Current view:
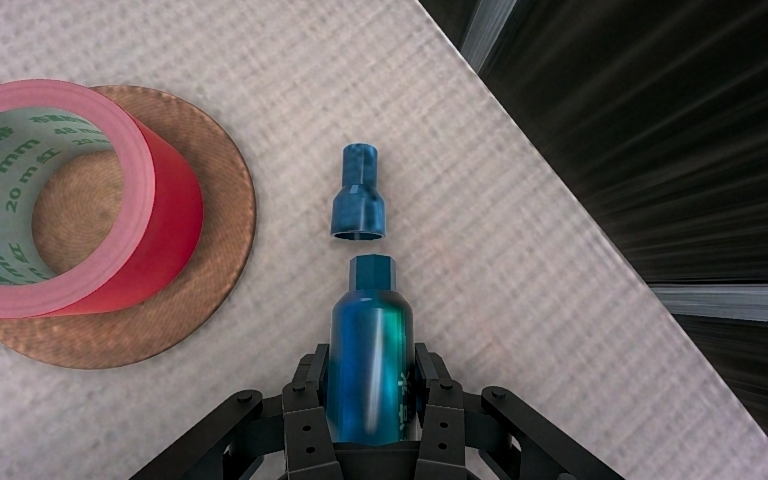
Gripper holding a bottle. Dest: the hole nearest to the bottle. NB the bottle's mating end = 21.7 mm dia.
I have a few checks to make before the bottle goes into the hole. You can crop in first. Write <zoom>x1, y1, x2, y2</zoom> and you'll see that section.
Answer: <zoom>260, 170, 520, 430</zoom>
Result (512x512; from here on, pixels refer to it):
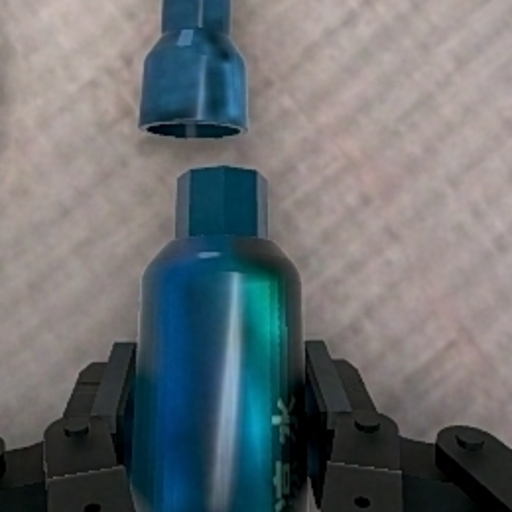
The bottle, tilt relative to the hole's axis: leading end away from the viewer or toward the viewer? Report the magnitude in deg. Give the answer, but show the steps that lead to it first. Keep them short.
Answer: If it were straight, the bottle would be seen about 85° from end-on
It's seen about 73° from end-on
Its back end leans 85 - 73 = 12° toward the viewer, so its leading end points away from the viewer
So: 12 degrees away
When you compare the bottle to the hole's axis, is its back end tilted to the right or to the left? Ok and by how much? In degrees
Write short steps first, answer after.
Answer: Leading end at (222, 179)
50 mm back along its center line: (220, 382)
If it were straight, that would be at (218, 379)
The difference has a component of 0.9 px to the right
At about 4.13 px/mm, that's 0.9 / 4.13 = 0.2 mm
Its back end leans asin(0.2 / 50) = 0° that way
So: 0 degrees
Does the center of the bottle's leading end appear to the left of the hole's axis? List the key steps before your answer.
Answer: Leading end at (222, 179), hole at (193, 130)
Gap along the axis ≈ 12.5 mm
Pushed straight in, it lands at (223, 131)
Its miss has a component of 29.4 px to the right
Scale that way ≈ 3.82 px/mm
Offset = 29.4 / 3.82 = 7.7 mm
So: No
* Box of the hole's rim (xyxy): [146, 122, 240, 137]
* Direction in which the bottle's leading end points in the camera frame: [0.00, -0.94, 0.34]
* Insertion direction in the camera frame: [0.01, -0.99, 0.15]
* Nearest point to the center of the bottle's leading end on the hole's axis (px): (192, 178)
